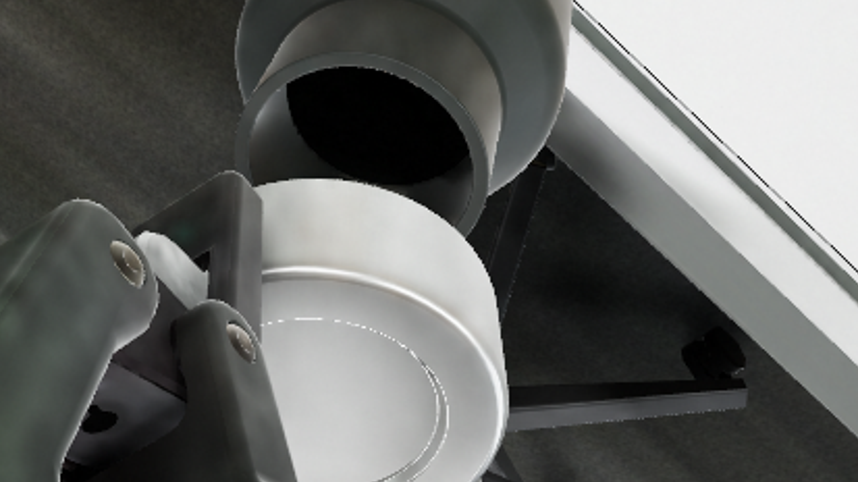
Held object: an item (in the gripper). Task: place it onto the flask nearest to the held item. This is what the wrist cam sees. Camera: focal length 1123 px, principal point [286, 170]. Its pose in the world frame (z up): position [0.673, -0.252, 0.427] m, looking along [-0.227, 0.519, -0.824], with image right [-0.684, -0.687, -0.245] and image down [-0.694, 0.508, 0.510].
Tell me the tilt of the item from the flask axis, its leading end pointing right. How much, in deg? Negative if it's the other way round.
-10
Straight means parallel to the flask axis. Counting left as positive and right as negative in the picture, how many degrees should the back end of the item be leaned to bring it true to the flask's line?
10°
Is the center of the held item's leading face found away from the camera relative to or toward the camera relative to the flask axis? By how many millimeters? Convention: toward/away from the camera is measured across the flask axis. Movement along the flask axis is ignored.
Away, 6.3 mm
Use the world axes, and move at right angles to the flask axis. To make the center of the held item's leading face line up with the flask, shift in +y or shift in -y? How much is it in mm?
-y, 4.0 mm
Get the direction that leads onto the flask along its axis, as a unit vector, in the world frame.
[0.00, 0.00, -1.00]
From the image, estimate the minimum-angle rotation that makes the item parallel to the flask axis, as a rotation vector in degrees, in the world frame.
[-6, 9, 0]
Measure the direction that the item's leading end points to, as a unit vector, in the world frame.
[0.15, 0.10, -0.98]
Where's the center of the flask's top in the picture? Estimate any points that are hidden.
[358, 170]
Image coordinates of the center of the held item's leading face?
[321, 319]
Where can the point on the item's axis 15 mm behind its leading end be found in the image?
[316, 385]
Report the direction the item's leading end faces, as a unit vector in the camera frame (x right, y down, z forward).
[0.07, -0.56, 0.83]
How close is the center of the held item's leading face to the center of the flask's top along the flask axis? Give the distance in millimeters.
36.0 mm
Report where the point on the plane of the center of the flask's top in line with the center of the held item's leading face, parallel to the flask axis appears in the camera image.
[362, 201]
